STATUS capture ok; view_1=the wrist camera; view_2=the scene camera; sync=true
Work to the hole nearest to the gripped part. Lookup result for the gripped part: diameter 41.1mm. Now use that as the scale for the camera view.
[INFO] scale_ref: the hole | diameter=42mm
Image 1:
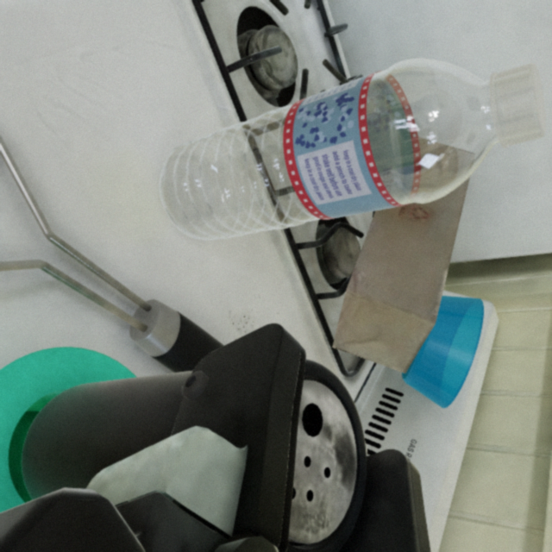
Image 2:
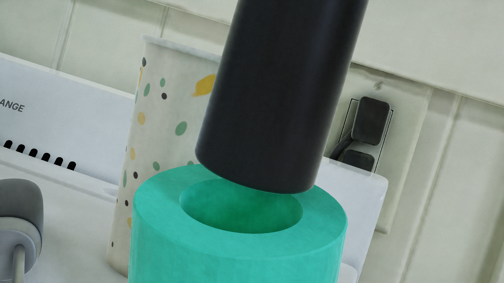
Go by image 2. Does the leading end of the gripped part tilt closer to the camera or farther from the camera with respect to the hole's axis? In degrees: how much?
closer, 5°
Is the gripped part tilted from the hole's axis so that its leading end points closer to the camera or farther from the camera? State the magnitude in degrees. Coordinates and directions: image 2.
closer, 5°
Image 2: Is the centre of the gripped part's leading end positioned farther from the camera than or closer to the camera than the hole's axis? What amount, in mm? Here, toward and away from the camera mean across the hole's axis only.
closer, 1 mm
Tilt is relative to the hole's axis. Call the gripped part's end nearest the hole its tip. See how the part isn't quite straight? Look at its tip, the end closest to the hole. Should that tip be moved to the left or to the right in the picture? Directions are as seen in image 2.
Right
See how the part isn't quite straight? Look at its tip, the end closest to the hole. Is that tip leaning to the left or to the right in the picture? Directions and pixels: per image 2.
Left
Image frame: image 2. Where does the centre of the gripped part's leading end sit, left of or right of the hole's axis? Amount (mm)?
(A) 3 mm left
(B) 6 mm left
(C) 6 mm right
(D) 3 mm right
D
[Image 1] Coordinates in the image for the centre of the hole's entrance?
[75, 450]
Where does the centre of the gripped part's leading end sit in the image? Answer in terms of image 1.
[88, 449]
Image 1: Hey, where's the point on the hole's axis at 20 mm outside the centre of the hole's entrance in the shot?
[105, 439]
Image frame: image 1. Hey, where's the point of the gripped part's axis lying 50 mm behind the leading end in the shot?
[181, 452]
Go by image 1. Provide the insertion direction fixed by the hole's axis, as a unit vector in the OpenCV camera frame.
[-0.71, 0.38, 0.59]
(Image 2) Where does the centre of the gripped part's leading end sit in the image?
[253, 171]
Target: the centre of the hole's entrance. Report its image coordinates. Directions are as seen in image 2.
[241, 203]
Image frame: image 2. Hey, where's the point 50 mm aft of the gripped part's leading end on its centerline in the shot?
[296, 24]
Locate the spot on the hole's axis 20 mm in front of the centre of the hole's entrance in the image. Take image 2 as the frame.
[248, 149]
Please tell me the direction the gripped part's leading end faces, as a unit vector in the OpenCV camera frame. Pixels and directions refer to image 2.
[-0.27, 0.93, 0.26]
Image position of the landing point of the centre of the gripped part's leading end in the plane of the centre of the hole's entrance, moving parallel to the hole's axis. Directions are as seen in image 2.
[248, 205]
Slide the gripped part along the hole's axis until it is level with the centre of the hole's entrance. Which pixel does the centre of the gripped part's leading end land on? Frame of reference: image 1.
[69, 456]
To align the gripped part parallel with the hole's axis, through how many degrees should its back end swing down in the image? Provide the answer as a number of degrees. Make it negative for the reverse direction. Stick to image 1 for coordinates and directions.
-10
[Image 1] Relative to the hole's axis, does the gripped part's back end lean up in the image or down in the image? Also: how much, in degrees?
down, 10°
